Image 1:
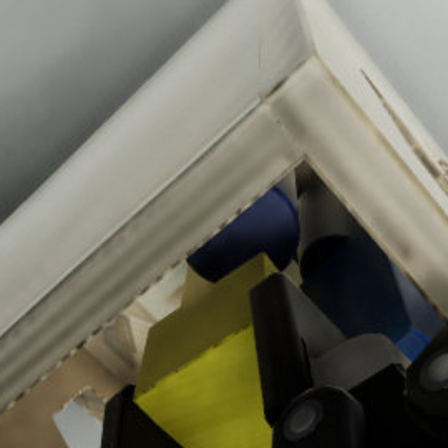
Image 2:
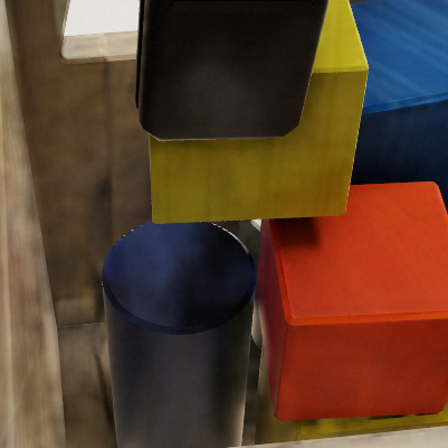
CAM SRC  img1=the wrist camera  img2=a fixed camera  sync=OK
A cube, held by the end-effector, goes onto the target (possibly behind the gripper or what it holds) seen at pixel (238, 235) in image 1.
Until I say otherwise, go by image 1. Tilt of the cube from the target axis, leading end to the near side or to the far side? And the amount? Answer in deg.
2° to the far side
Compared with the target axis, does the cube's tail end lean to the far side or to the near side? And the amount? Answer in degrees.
2° to the near side
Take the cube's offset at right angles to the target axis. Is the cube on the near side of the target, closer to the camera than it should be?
No
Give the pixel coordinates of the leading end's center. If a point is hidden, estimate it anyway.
(246, 341)
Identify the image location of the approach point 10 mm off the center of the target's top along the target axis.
(237, 253)
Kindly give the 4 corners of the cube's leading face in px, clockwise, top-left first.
(147, 327), (263, 249), (344, 354), (231, 421)
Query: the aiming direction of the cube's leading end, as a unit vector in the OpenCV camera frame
[0.06, -0.49, 0.87]
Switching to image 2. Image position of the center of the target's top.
(179, 269)
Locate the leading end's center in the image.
(240, 158)
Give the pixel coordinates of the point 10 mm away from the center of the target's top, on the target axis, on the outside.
(179, 232)
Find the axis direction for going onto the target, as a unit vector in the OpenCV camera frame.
[0.01, 0.66, 0.75]
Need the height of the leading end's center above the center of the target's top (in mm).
31.3
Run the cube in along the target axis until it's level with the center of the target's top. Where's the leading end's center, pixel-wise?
(232, 284)
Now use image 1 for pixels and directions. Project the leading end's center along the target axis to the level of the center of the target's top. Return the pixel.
(248, 275)
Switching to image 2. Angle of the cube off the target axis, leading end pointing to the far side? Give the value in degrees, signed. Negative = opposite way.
-2
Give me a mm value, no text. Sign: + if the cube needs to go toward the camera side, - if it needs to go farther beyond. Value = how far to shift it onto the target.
-3.2
